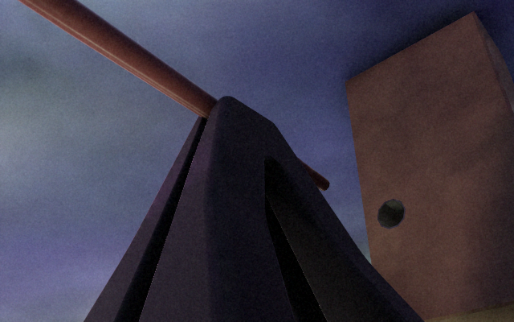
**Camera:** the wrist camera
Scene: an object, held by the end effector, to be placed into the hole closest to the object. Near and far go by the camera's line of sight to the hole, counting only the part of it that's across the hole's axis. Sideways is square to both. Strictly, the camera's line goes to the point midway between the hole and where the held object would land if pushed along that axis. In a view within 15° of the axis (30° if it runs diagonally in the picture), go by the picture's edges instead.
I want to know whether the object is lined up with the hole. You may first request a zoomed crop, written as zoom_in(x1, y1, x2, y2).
zoom_in(260, 110, 420, 270)
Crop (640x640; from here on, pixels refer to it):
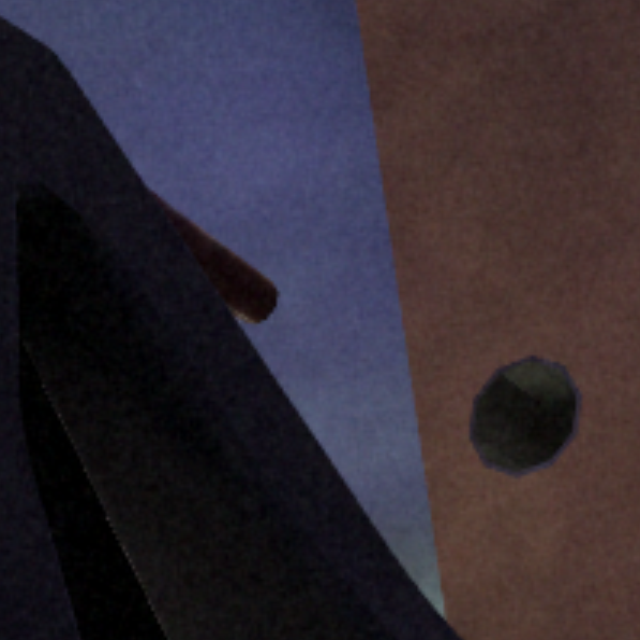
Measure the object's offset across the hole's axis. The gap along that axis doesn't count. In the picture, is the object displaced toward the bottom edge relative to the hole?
Yes
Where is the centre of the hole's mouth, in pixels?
x=524, y=415
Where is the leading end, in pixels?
x=259, y=302
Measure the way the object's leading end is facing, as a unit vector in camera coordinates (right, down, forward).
[0.69, 0.44, 0.57]
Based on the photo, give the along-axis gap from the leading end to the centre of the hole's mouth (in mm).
26 mm
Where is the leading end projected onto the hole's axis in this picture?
x=298, y=250
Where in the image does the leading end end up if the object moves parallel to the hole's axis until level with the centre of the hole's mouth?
x=489, y=460
